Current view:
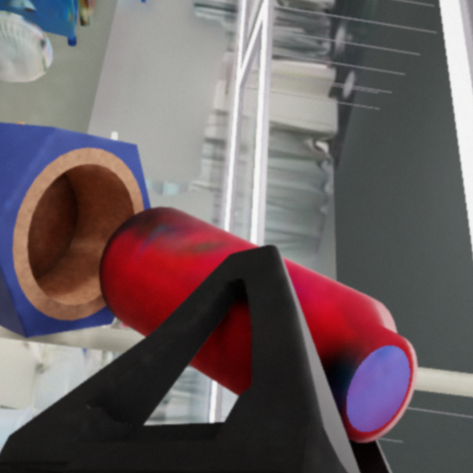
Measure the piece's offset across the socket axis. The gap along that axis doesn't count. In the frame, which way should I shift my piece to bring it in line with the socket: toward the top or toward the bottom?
top

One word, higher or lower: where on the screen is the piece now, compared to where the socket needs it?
lower

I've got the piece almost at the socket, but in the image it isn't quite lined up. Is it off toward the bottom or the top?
bottom

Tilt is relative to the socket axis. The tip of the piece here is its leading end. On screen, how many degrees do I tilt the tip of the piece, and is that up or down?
7°, down

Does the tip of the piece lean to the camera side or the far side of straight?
It leans to the far side, by 20°.

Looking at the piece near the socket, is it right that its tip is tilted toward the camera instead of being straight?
No

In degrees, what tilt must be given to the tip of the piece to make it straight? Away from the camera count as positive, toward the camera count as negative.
-20°

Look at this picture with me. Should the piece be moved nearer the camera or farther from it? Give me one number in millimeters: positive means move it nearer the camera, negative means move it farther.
+28 mm

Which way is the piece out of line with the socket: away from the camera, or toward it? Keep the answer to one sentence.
It is out of line away from the camera.
